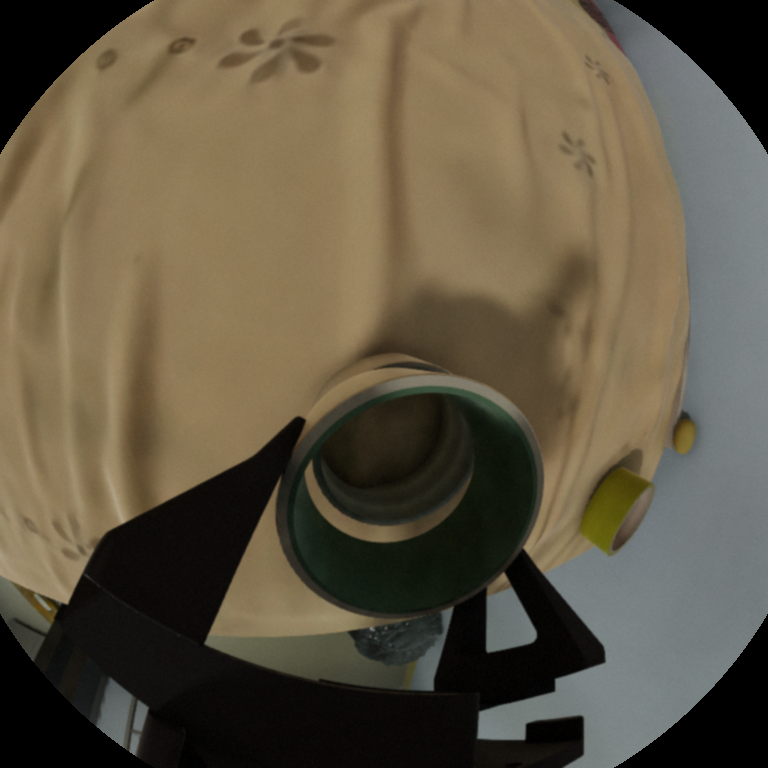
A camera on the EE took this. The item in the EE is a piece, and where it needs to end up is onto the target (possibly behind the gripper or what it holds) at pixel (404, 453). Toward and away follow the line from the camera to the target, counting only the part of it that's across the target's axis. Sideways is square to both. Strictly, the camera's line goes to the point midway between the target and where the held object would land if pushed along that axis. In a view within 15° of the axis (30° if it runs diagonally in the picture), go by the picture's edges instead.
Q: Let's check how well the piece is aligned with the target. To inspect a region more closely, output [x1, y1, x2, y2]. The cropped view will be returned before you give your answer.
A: [180, 260, 500, 580]
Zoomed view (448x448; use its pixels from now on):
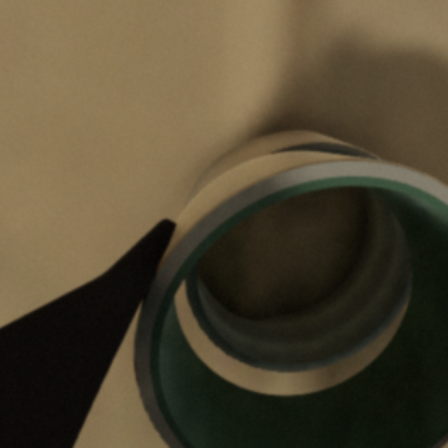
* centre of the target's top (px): [314, 270]
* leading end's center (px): [299, 292]
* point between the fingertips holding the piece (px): [312, 312]
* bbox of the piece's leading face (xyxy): [157, 150, 425, 406]
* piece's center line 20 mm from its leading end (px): [315, 318]
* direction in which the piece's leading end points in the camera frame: [-0.17, -0.08, 0.98]
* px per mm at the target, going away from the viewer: 2.6
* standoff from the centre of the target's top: 8.6 mm
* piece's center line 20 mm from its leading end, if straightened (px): [321, 325]
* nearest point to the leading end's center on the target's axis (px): [323, 281]
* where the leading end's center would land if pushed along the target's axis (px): [291, 280]

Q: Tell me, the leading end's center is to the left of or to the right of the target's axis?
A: left

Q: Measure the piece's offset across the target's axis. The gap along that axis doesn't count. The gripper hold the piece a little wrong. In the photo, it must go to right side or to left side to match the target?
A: Right side

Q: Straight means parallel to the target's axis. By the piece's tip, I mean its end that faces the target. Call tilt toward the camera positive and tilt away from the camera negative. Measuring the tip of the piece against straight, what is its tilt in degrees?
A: -9°

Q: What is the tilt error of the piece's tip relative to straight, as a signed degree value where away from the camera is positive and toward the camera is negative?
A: +9°
